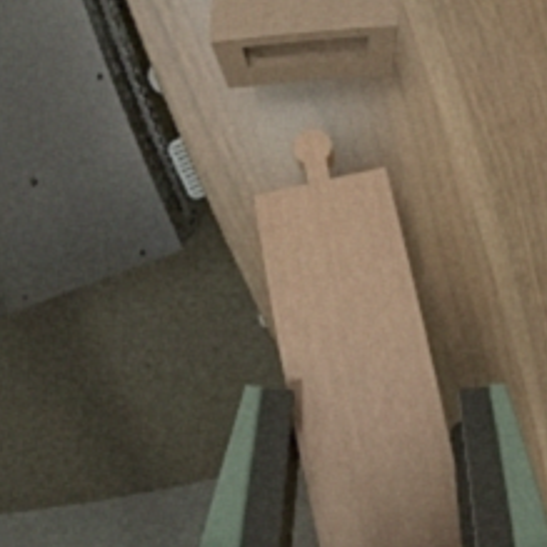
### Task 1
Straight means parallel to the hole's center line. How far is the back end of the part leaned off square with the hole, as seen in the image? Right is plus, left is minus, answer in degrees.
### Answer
7°
